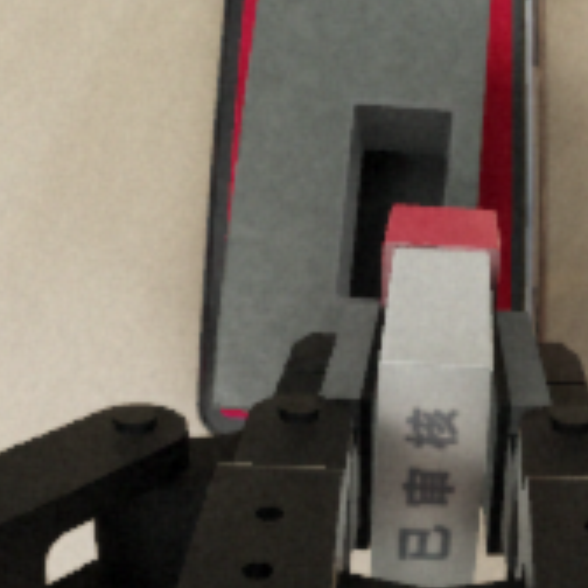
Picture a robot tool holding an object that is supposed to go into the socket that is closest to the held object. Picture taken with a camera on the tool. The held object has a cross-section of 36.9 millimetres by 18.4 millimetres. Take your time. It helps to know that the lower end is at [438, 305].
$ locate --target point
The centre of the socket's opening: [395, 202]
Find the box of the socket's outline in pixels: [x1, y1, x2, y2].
[335, 103, 453, 304]
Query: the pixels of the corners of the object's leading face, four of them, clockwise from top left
[391, 203], [496, 209], [481, 399], [383, 393]
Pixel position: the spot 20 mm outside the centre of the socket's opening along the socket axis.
[394, 180]
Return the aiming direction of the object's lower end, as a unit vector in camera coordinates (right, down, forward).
[0.04, -0.18, 0.98]
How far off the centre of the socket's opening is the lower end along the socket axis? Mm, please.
Unclear when looking along the axis: about 0 to 16 mm. A side view would settle it.
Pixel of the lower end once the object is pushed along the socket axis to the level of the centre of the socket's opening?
[436, 309]
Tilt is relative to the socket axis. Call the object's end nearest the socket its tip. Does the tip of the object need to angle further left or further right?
Further left
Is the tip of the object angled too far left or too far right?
Too far right
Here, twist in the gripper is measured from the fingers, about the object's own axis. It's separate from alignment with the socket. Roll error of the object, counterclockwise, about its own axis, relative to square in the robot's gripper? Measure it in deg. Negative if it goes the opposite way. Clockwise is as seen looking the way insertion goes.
-0.9
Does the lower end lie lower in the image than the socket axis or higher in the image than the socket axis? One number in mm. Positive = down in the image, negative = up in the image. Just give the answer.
20.9
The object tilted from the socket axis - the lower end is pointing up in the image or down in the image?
up
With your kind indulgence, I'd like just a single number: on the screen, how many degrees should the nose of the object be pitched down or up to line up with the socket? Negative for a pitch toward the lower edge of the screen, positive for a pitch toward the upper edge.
-26.1°
